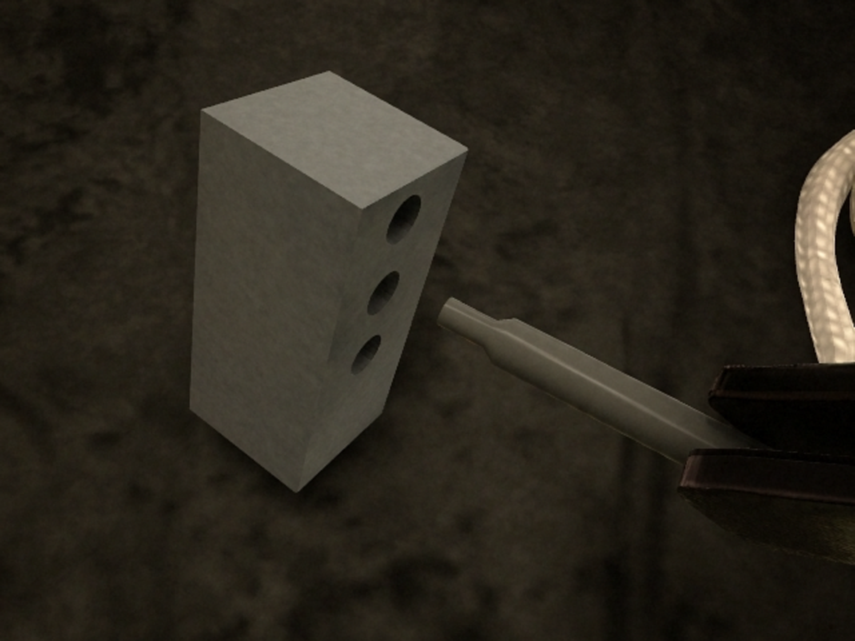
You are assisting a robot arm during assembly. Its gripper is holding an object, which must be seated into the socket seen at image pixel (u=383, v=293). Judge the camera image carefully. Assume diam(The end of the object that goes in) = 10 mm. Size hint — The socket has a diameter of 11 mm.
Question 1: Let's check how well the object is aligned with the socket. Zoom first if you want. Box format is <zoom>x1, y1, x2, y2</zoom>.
<zoom>300, 170, 610, 480</zoom>
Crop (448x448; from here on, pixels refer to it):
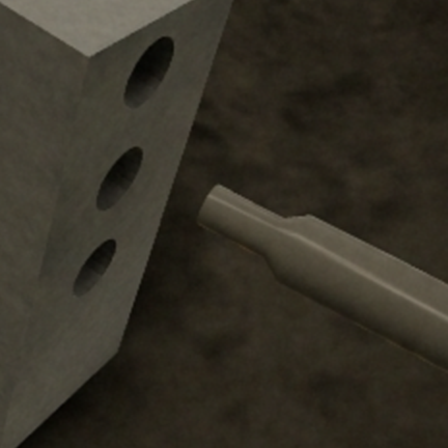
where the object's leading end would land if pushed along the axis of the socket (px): (119, 147)
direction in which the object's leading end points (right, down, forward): [-0.86, -0.45, 0.23]
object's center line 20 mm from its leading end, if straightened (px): (332, 284)
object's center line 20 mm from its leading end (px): (340, 273)
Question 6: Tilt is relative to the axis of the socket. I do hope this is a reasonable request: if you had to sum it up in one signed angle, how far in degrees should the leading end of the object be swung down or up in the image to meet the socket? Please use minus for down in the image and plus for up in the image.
+5.2°
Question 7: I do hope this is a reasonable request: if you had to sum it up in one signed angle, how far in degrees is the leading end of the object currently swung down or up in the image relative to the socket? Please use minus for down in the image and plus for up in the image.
-5.2°
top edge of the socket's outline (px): (140, 147)
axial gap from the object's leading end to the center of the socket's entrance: 15.3 mm
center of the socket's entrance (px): (119, 179)
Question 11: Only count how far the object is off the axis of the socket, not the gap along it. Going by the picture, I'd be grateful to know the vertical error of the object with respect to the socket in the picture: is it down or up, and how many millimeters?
Up, 3.8 mm
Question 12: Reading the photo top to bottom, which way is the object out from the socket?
Toward the top
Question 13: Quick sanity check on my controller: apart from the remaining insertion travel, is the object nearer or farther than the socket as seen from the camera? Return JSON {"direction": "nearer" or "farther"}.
{"direction": "nearer"}
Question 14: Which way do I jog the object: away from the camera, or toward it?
away
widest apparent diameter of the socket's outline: 75 px
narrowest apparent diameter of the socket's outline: 26 px
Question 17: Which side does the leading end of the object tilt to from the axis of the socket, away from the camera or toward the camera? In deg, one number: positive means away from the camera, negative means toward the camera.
-2.8
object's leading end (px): (208, 204)
